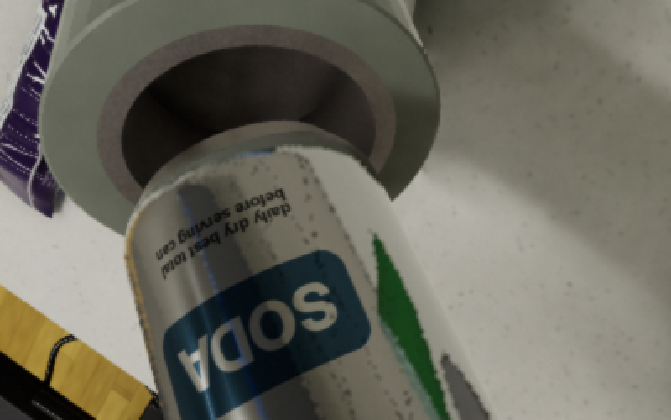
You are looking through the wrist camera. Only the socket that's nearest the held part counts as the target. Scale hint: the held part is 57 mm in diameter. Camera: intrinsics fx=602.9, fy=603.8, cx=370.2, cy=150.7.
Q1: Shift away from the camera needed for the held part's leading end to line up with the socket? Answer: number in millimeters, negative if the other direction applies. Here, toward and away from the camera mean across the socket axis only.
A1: -1
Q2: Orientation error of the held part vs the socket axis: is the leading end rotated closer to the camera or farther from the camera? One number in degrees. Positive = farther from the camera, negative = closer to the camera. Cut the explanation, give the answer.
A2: -12
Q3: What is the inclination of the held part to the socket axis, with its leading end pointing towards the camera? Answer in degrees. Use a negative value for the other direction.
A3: +12
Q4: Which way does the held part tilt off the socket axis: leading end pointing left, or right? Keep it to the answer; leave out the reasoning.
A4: Left
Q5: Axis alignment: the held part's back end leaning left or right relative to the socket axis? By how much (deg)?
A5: Right, 14 deg
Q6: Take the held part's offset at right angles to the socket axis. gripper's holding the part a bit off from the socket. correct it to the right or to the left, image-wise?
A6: to the right
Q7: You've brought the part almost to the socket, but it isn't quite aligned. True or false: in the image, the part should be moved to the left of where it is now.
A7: False
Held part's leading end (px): (242, 181)
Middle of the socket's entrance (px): (254, 147)
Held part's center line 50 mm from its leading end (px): (323, 394)
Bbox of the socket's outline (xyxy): [121, 46, 375, 224]
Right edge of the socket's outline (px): (375, 136)
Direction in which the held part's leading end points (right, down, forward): [-0.41, -0.80, 0.44]
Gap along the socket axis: 10 mm
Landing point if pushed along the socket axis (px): (240, 150)
